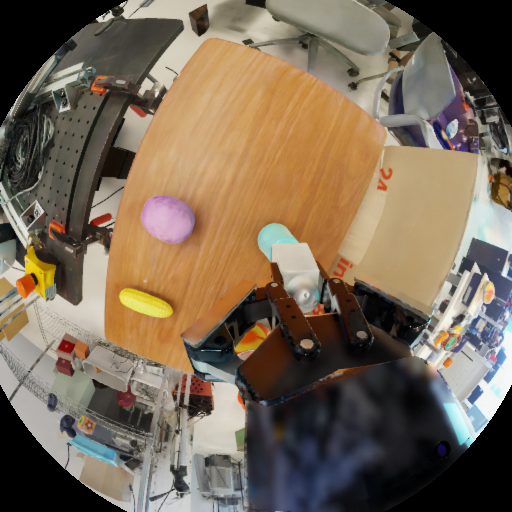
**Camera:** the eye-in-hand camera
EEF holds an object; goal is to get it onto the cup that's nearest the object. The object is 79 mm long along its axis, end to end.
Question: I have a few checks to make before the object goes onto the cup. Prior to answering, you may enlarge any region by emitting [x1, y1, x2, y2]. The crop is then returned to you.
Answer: [250, 230, 360, 340]
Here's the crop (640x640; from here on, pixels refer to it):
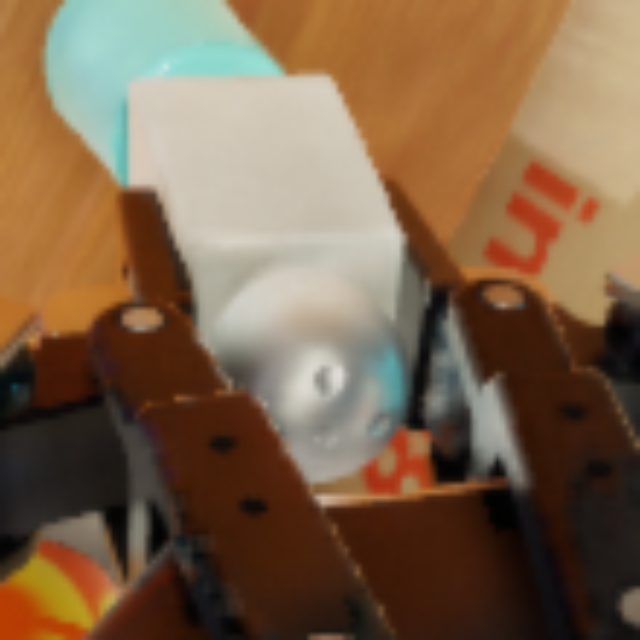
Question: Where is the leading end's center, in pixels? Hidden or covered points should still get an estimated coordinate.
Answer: (228, 171)
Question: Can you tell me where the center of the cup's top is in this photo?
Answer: (213, 142)
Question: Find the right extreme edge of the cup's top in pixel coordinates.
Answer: (306, 138)
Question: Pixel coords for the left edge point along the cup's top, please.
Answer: (115, 145)
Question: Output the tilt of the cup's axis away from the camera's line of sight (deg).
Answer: 24°
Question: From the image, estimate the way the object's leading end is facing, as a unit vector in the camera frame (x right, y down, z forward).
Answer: [0.01, -0.37, 0.93]
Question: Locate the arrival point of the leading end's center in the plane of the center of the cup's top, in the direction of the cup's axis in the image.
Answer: (197, 132)
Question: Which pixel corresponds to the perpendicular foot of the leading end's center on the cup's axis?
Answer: (246, 180)
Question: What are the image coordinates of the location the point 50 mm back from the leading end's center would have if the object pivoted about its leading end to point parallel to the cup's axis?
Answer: (328, 294)
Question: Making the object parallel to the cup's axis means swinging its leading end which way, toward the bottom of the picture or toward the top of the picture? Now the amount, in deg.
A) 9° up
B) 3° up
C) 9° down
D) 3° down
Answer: D
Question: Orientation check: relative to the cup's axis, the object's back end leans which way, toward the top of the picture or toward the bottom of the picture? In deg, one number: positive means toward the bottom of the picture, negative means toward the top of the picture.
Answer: 3
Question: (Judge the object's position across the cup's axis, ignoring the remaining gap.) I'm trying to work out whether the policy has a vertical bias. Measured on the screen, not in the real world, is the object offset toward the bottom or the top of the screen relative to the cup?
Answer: Top
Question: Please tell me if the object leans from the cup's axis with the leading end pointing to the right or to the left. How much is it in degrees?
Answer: Right, 7°
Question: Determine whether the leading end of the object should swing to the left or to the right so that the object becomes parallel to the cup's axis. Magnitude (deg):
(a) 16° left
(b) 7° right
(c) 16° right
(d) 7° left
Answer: d
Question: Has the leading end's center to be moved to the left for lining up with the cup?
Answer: No
